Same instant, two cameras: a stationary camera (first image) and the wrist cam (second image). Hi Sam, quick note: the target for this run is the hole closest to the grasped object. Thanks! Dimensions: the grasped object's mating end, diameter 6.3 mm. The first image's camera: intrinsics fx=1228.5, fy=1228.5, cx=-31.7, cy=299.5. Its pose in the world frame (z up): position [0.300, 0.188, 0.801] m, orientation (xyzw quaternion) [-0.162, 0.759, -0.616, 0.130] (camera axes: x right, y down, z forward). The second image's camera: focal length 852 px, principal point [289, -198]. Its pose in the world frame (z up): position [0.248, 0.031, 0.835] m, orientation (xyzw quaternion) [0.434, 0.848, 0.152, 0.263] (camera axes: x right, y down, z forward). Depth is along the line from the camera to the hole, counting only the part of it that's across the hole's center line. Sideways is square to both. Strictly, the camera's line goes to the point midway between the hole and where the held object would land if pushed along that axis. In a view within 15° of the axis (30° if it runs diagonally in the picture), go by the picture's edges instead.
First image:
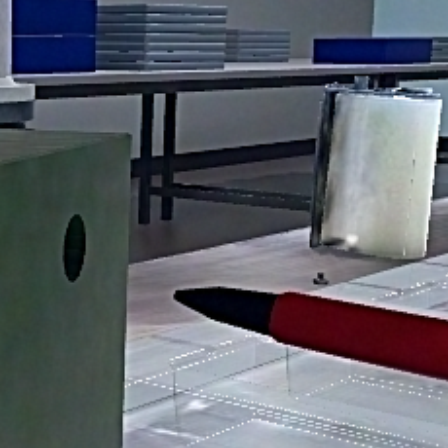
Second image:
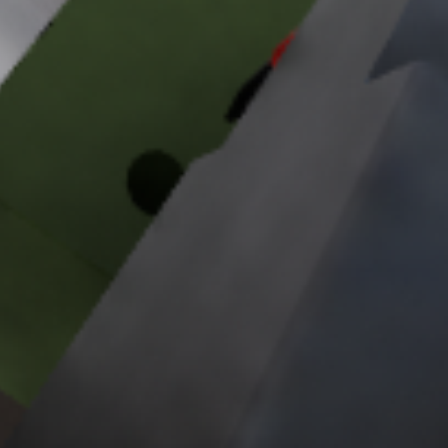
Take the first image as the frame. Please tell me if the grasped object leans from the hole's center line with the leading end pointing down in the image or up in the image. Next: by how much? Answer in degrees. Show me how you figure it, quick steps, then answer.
Leading end at [175, 295]
20 mm back along its center line: [348, 330]
If it were straight, that would be at [354, 310]
The difference has a component of 20.1 px down in the image
At about 9.17 px/mm, that's 20.1 / 9.17 = 2.2 mm
Its back end leans asin(2.2 / 20) = 6° that way, so its leading end points up in the image
=> 6 degrees up
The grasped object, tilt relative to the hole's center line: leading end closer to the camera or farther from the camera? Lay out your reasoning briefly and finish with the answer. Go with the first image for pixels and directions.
If it were straight, the grasped object would be seen about 76° from end-on
It's seen about 71° from end-on
Its back end leans 76 - 71 = 5° closer to the camera, so its leading end points farther from the camera
=> farther
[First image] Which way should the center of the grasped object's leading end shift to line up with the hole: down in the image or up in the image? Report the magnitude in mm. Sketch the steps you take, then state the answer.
Leading end at [175, 295], hole at [74, 248]
Gap along the axis ≈ 13.1 mm
Pushed straight in, it lands at [69, 285]
Its miss has a component of 38.0 px down in the image
Scale that way ≈ 8.29 px/mm
Offset = 38.0 / 8.29 = 4.6 mm
=> 4.6 mm up
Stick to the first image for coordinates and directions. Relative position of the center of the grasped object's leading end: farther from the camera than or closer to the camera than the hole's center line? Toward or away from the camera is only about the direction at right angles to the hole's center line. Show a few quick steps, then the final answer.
The first image: leading end at [175, 295], hole at [74, 248]
The second image: leading end at [229, 117], hole at [157, 183]
Let g be the gap along the axis, d the offset away from the first image's camera, and s the offset downward in the first image
s ≈ 4.6 mm
In the first image it looks 12.1 mm out along the axis: 0.95 g + 0.32 d - 0.01 s = 12.1
In the second image it looks 0.5 mm across the axis (right is positive): -1.0 d - 0.09 s = 0.5
Solving: g = 13.1 mm, d = -0.9 mm
=> closer
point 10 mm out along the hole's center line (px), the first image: [155, 254]
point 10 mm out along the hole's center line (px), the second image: [191, 149]
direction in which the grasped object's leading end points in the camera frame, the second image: [-0.60, 0.63, 0.50]
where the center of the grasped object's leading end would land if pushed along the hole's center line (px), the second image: [184, 162]
